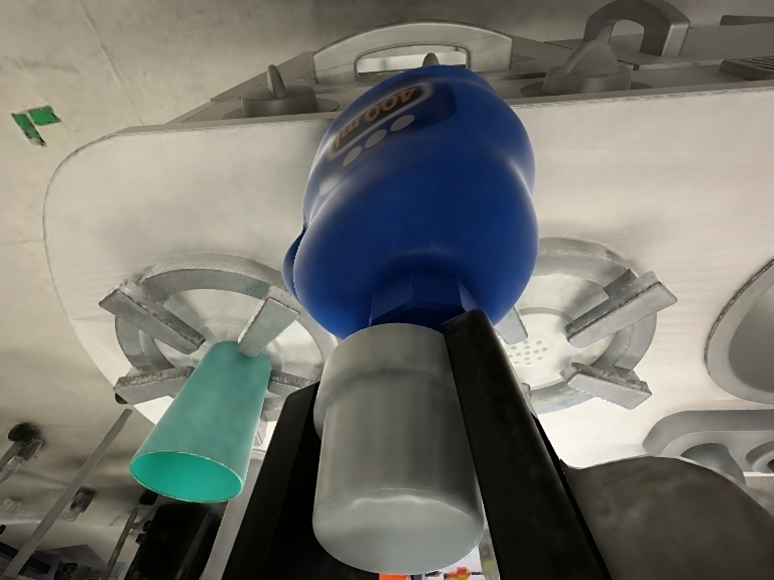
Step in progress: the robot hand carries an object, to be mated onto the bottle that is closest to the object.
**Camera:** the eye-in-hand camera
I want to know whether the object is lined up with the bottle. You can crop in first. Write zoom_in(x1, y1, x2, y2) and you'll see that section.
zoom_in(220, 220, 580, 580)
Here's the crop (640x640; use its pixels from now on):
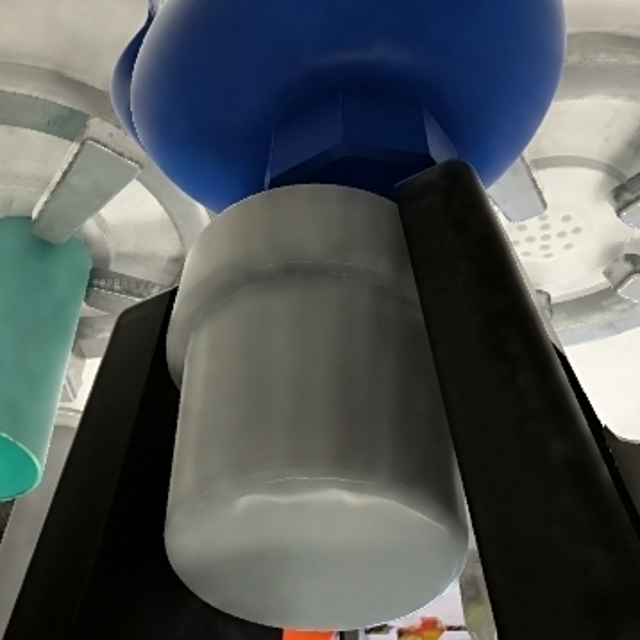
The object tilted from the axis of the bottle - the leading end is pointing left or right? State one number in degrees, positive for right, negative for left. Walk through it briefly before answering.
Leading end at (316, 289)
20 mm back along its center line: (314, 507)
If it were straight, that would be at (316, 524)
The difference has a component of 1.0 px left
At about 14.67 px/mm, that's 1.0 / 14.67 = 0.1 mm
Its rear end leans asin(0.1 / 20) = 0° that way
=> 0
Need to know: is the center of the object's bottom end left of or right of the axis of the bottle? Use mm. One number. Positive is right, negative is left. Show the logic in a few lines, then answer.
Leading end at (316, 289), bottle at (362, 222)
Gap along the axis ≈ 3.9 mm
Pushed straight on, it lands at (316, 257)
Its miss has a component of 47.1 px left
Scale that way ≈ 10.46 px/mm
Offset = 47.1 / 10.46 = 4.5 mm
=> -4.5
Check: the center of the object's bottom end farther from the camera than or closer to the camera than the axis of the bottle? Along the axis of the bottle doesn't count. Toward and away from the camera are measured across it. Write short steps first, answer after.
Leading end at (316, 289), bottle at (362, 222)
Gap along the axis ≈ 3.9 mm
Pushed straight on, it lands at (316, 257)
Its miss has a component of 33.8 px farther from the camera
Scale that way ≈ 7.1 px/mm
Offset = 33.8 / 7.1 = 4.8 mm
=> Farther
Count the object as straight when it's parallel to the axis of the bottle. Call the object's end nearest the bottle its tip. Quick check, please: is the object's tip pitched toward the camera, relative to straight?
No
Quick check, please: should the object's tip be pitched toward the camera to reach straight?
Yes
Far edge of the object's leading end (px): (322, 377)
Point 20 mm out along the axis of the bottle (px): (378, 434)
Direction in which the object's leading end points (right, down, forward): [0.04, -0.51, 0.86]
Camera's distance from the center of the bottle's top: 6.1 cm
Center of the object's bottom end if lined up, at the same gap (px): (365, 254)
